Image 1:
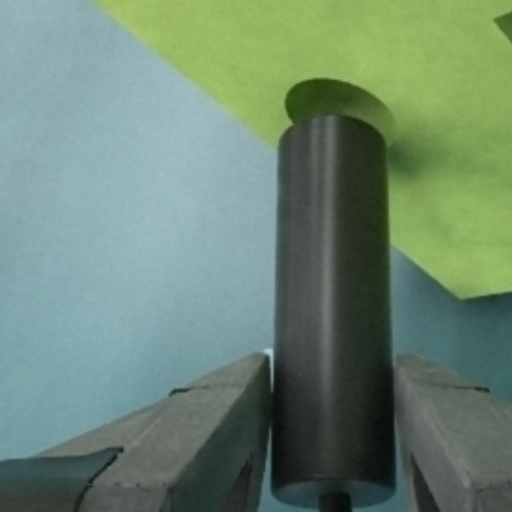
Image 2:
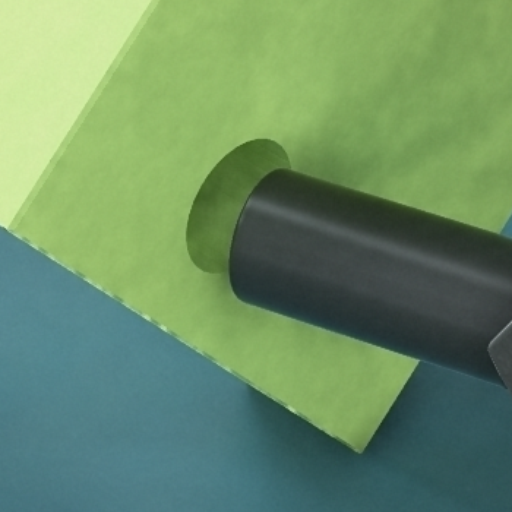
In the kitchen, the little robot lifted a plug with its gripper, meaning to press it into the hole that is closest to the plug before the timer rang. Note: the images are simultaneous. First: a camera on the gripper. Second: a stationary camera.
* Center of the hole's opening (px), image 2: (239, 206)
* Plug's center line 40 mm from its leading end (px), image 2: (491, 307)
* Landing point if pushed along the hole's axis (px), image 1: (339, 125)

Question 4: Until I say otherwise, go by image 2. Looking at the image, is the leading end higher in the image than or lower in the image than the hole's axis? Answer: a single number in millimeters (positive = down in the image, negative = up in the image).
2.0
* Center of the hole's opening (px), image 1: (340, 118)

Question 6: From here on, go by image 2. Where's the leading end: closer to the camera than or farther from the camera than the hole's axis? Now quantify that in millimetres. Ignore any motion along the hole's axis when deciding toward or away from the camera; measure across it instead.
Farther, 1.4 mm

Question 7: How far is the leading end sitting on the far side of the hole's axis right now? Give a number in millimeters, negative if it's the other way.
1.4
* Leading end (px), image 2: (261, 234)

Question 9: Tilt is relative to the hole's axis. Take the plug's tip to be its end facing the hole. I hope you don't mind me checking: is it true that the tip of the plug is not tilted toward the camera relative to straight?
No

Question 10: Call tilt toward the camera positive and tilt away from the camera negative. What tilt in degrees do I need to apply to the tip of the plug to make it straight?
-9.8°

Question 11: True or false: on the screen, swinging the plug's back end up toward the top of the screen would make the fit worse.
True

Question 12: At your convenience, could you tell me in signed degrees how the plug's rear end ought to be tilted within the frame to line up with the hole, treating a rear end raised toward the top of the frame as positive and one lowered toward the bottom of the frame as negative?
-11.8°
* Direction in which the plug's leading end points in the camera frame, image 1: [-0.02, -0.94, 0.34]
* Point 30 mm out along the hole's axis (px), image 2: (378, 288)
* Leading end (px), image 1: (332, 147)
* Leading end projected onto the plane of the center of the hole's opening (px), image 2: (237, 219)
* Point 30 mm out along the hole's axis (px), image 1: (300, 248)
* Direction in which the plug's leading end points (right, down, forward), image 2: [-0.87, -0.28, 0.41]
